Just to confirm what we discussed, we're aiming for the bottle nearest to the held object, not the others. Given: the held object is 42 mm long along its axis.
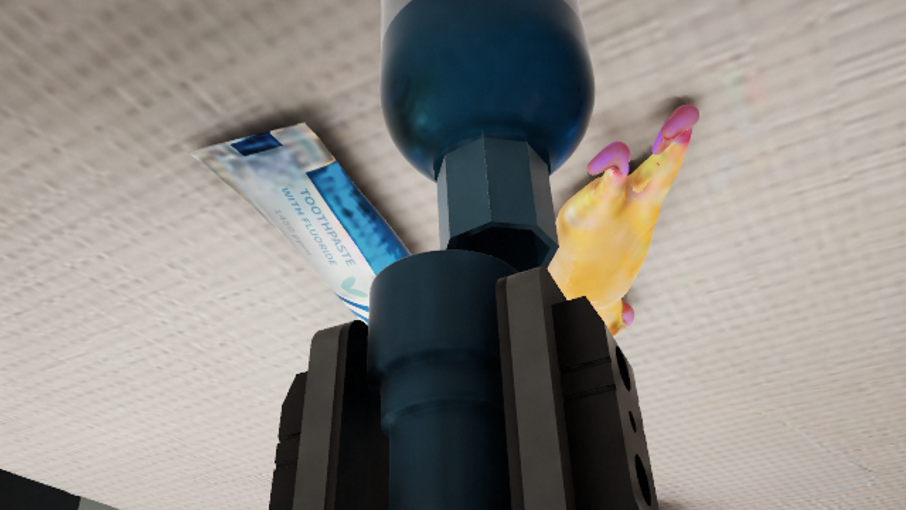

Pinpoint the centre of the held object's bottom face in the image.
(447, 288)

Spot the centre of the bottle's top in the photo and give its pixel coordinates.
(499, 255)

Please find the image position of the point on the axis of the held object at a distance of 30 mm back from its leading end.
(458, 470)

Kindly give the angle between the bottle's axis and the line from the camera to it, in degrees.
57°

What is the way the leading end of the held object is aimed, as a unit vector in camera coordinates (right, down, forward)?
[-0.06, -0.83, 0.56]

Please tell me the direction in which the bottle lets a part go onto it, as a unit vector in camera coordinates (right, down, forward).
[-0.04, -0.83, 0.55]

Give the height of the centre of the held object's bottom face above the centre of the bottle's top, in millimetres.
3.8 mm

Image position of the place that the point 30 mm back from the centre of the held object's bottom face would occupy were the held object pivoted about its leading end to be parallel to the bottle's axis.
(454, 471)

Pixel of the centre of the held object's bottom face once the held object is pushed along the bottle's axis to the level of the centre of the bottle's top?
(446, 268)

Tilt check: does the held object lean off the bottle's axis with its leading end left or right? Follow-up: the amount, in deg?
Left, 1°

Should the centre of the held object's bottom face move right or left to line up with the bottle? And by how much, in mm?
Right, 8.6 mm

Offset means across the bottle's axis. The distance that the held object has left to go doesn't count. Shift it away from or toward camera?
Toward

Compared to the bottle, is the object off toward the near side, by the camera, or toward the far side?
Toward the far side, 2.9 mm.
